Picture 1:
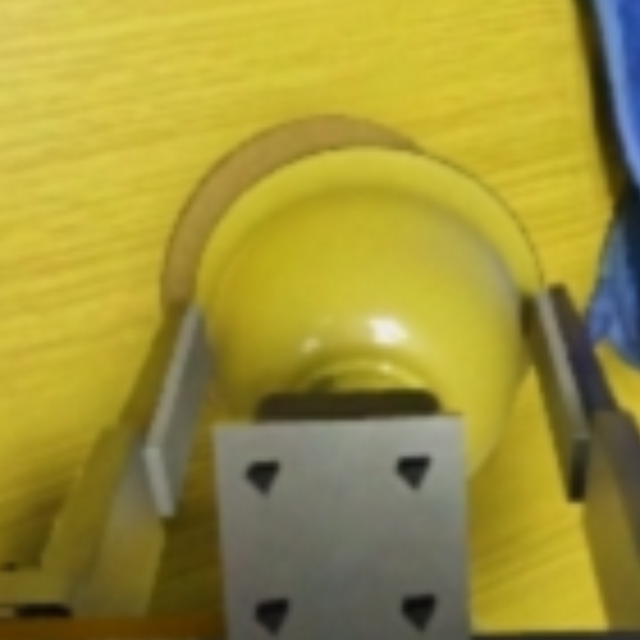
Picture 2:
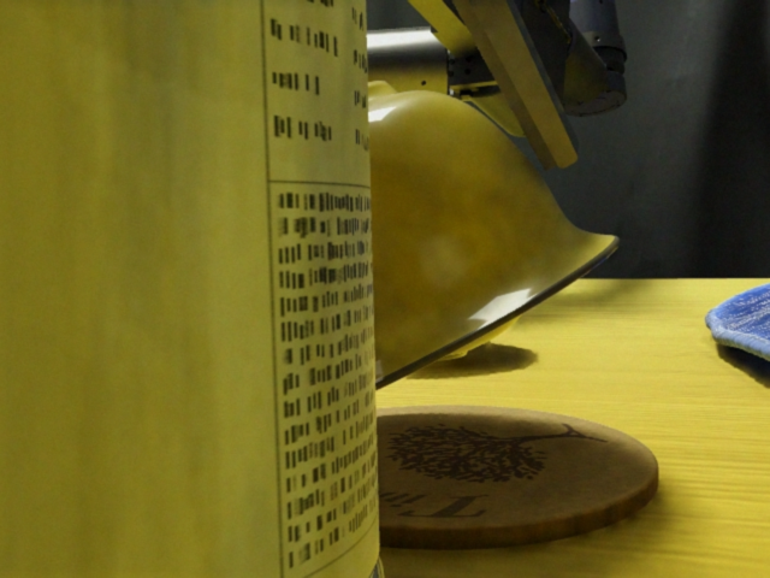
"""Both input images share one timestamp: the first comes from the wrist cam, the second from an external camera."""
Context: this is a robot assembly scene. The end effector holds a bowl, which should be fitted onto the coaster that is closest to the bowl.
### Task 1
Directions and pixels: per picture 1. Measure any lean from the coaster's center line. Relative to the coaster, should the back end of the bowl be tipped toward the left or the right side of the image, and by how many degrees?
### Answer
Toward the right side, 25.2 degrees
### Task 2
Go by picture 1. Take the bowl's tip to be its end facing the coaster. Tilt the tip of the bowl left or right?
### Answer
Left
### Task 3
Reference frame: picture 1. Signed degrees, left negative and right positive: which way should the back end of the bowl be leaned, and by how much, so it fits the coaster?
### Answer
+25.2°
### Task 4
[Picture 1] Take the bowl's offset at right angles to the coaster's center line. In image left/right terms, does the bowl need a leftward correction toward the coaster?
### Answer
No
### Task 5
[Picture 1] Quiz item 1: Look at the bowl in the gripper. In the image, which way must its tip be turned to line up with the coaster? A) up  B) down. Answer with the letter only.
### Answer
B
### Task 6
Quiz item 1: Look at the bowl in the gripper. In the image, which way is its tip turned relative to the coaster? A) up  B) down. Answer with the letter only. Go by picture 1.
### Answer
A
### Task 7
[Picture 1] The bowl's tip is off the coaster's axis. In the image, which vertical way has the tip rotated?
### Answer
Up
